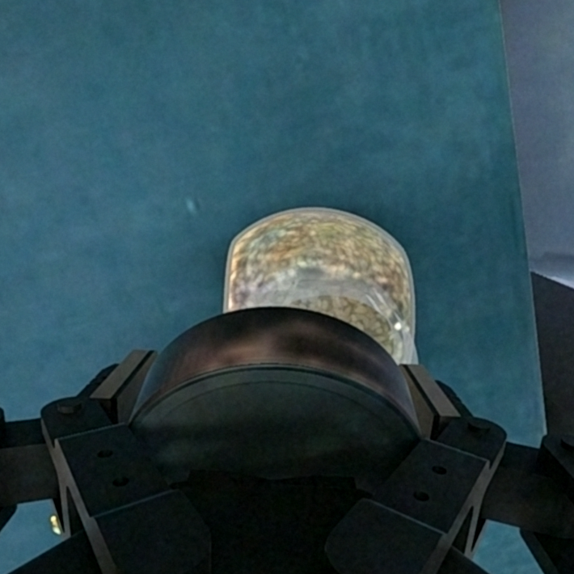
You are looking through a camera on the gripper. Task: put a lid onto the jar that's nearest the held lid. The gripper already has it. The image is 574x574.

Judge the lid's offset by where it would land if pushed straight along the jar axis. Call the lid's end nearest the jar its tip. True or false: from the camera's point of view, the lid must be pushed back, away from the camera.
True

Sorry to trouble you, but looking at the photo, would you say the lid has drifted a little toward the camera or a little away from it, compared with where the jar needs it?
toward

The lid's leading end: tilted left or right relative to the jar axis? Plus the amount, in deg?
right, 3.4°

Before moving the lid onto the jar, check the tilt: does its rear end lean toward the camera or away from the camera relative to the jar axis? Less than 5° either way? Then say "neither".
away

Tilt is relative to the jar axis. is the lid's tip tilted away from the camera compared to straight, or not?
no

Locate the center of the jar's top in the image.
(324, 377)

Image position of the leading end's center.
(276, 418)

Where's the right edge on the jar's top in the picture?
(419, 367)

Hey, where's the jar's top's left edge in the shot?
(229, 388)

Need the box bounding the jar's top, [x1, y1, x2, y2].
[229, 285, 418, 458]

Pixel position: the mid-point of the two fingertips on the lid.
(277, 381)

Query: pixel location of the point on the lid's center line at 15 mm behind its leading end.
(274, 466)

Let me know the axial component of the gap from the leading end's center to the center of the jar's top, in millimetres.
34 mm

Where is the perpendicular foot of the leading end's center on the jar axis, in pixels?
(336, 435)

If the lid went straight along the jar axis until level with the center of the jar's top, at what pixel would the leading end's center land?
(276, 364)

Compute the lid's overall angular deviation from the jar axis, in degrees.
14.7°
